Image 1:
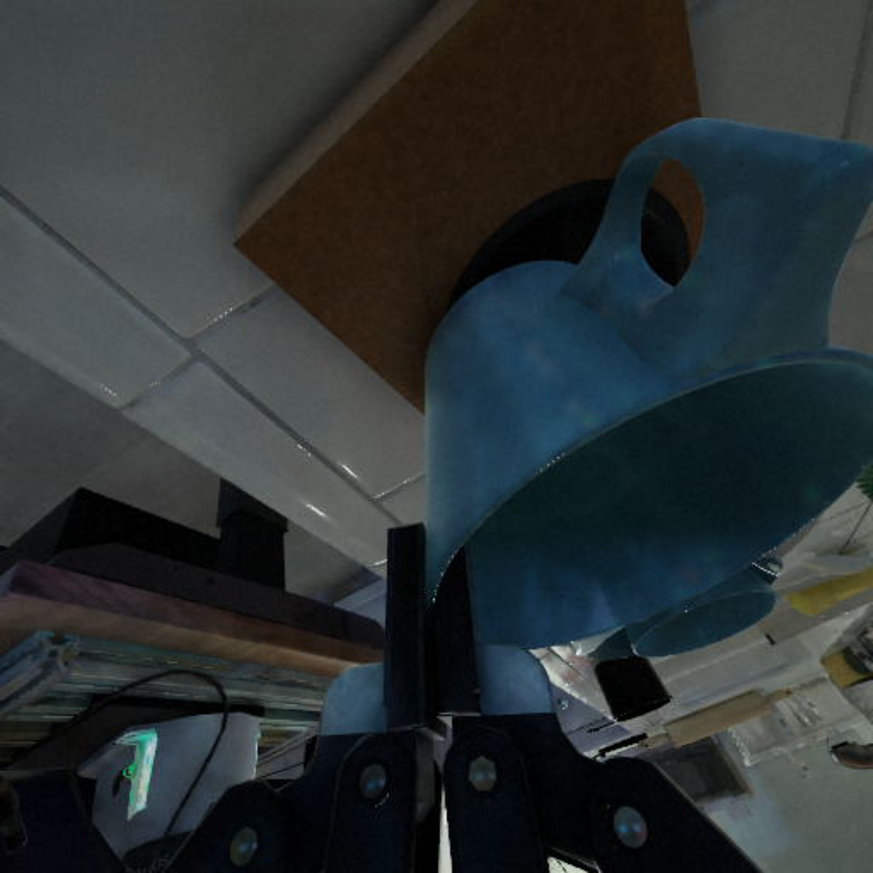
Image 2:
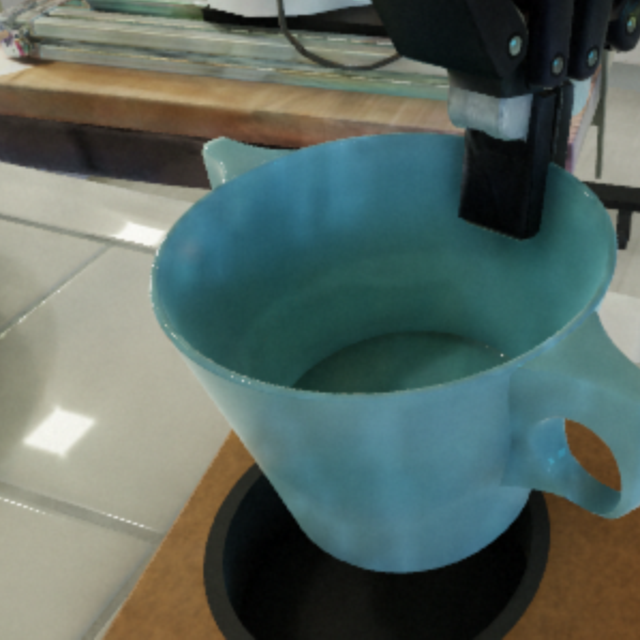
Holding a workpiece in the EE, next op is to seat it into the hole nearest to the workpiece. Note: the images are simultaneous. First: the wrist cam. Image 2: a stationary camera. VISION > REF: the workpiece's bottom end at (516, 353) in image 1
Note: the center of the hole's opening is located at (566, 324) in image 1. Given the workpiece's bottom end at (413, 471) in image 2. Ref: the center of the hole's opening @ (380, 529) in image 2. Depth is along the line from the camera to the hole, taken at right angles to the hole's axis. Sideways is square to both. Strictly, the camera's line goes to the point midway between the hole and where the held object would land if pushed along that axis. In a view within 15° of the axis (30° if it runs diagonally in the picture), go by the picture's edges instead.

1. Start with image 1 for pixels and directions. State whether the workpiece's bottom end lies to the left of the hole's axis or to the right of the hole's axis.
left

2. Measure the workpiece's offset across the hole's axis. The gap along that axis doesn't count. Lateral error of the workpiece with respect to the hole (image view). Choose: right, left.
Left

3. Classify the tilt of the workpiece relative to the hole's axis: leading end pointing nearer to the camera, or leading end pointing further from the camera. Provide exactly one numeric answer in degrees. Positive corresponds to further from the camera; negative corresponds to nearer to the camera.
-1

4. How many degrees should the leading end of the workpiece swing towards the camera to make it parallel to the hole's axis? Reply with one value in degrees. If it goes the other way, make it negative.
-1
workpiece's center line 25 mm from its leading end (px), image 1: (551, 403)
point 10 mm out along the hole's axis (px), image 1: (581, 340)
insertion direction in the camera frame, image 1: [-0.25, -0.68, 0.69]
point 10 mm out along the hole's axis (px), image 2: (377, 501)
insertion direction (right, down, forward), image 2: [-0.01, 0.84, 0.54]
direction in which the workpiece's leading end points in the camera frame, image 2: [0.01, 0.84, 0.54]
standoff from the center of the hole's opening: 1 mm
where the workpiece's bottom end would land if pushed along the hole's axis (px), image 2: (413, 475)
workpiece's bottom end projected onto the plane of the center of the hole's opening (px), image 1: (515, 351)
